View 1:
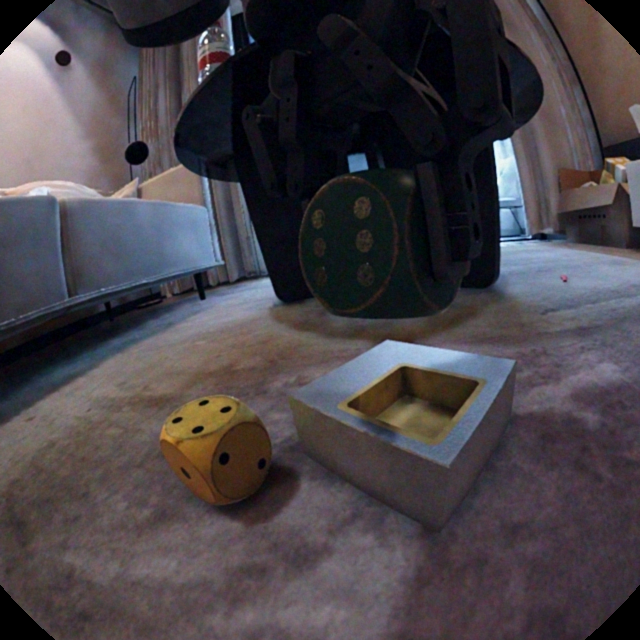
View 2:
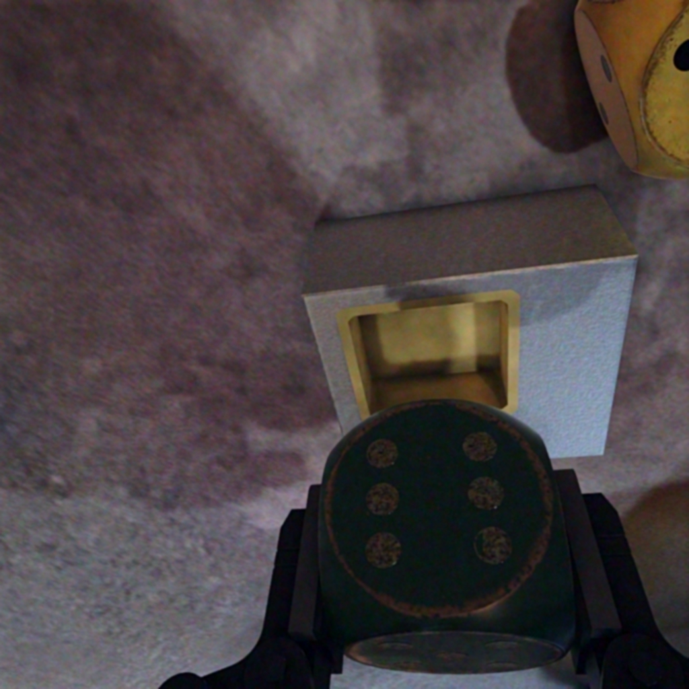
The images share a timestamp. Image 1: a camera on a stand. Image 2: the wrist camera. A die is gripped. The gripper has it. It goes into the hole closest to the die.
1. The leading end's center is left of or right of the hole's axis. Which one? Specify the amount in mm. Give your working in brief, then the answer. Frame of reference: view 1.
Leading end at (386, 310), hole at (415, 394)
Gap along the axis ≈ 48.2 mm
Pushed straight in, it lands at (396, 412)
Its miss has a component of 19.9 px left
Scale that way ≈ 2.07 px/mm
Offset = 19.9 / 2.07 = 9.6 mm
Final answer: 9.6 mm left

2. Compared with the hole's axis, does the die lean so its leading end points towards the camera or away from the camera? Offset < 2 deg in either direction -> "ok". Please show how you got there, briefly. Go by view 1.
If it were straight, the die would be seen about 75° from end-on
It's seen about 83° from end-on
Its tail end leans 83 - 75 = 8° away from the camera, so its leading end points towards the camera
Final answer: towards

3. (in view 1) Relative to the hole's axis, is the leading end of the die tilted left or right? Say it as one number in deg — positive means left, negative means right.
6

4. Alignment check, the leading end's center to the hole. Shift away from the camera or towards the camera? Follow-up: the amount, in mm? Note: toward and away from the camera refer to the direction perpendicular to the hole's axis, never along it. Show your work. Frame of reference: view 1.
View 1: leading end at (386, 310), hole at (415, 394)
View 2: leading end at (435, 445), hole at (432, 365)
Let g be the gap along the axis, d the offset away from view 1's camera, and s the offset to the right in view 1
s ≈ -9.6 mm
In view 1 it looks 33.4 mm out along the axis: 0.85 g + 0.53 d + 0.02 s = 33.4
In view 2 it looks -0.9 mm across the axis (right is positive): 0.61 d - 0.79 s = -0.9
Solving: g = 48.2 mm, d = -13.9 mm
Final answer: 13.9 mm away

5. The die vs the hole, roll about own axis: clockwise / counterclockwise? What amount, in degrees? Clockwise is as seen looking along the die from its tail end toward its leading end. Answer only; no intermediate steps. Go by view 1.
1 deg counterclockwise
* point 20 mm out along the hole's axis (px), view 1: (413, 358)
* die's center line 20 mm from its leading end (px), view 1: (385, 260)
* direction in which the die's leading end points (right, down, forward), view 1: [0.04, 0.99, 0.15]
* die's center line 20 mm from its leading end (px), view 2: (441, 519)
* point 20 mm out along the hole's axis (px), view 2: (435, 408)
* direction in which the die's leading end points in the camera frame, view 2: [0.03, -0.78, 0.62]
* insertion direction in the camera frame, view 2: [0.06, -0.66, 0.75]
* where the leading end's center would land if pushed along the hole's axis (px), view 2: (426, 328)
